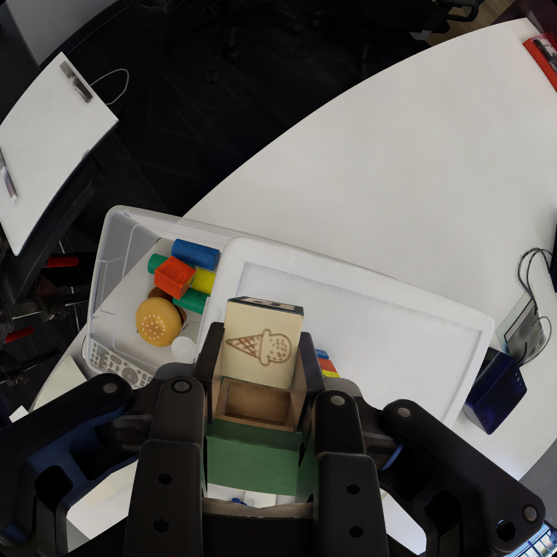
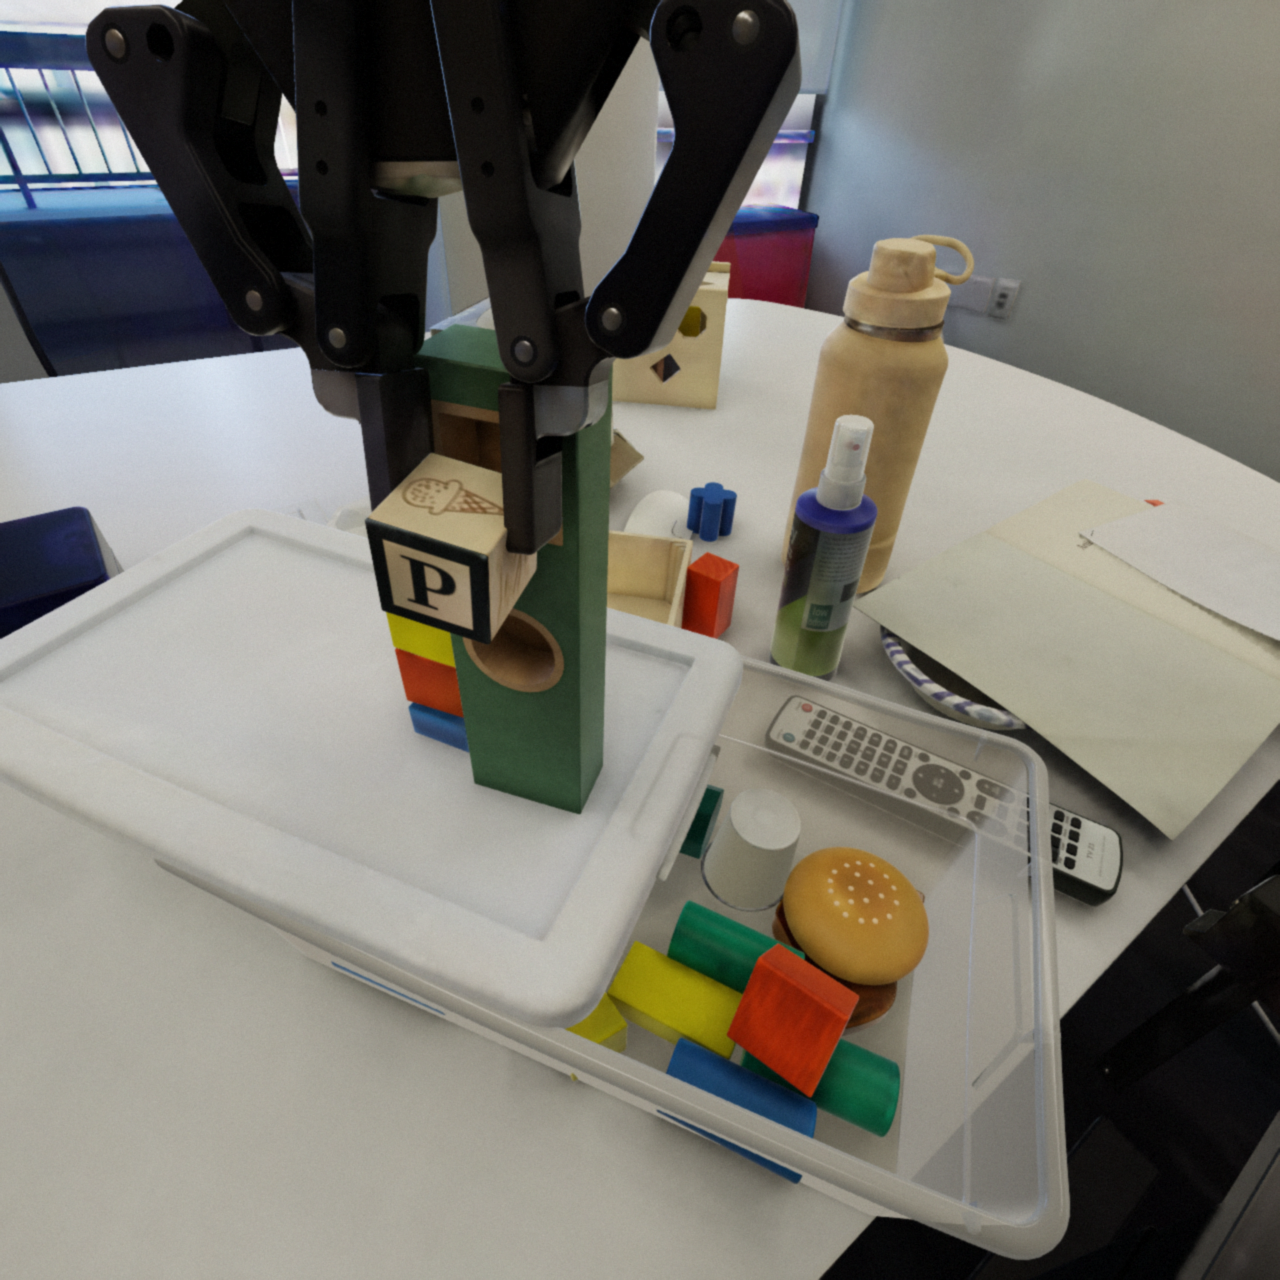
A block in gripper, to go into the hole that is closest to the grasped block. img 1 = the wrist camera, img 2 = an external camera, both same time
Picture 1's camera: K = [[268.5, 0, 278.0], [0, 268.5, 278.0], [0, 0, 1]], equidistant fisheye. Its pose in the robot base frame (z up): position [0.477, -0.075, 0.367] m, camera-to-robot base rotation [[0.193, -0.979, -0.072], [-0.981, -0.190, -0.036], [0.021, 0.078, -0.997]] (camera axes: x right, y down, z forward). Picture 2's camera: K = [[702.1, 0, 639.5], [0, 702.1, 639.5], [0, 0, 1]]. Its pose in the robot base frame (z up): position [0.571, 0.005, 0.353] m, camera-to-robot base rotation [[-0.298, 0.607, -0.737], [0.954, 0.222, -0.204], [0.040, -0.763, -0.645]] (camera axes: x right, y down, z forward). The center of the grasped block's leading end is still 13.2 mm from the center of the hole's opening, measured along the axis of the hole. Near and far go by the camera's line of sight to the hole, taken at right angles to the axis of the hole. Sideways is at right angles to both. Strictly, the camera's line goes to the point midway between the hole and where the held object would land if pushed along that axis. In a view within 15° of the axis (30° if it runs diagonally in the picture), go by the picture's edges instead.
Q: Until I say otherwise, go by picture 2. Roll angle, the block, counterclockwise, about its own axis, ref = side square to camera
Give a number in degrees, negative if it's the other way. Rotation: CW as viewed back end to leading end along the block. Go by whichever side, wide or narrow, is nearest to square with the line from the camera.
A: 30.1
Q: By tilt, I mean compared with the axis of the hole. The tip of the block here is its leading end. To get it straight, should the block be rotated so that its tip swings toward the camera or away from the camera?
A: Away from the camera
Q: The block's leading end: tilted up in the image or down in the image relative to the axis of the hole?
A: Up
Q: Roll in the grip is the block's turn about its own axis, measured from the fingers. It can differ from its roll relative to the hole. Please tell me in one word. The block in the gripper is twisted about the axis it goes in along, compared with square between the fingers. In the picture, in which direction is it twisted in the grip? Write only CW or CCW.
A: CW
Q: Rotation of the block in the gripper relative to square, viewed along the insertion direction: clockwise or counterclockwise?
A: Clockwise
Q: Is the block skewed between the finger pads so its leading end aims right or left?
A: Right
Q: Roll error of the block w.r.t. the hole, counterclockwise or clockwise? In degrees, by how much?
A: Clockwise, 6.7°
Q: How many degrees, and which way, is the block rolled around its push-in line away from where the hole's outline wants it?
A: 6.7° clockwise.
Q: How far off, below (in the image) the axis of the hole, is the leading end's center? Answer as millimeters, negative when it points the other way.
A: 5.0
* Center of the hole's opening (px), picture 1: (259, 403)
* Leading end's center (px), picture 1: (258, 372)
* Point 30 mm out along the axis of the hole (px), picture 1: (272, 341)
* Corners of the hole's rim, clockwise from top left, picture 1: (229, 381), (292, 392), (297, 427), (218, 414)
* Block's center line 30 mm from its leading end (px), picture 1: (269, 305)
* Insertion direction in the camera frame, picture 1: [-0.19, 0.98, 0.07]
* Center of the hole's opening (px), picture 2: (496, 475)
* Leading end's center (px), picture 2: (486, 513)
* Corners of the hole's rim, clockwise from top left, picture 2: (437, 412), (548, 432), (551, 534), (451, 512)
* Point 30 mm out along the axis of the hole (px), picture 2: (441, 529)
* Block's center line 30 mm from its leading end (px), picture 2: (430, 583)
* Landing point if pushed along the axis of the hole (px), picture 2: (508, 490)
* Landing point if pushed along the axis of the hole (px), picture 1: (253, 397)
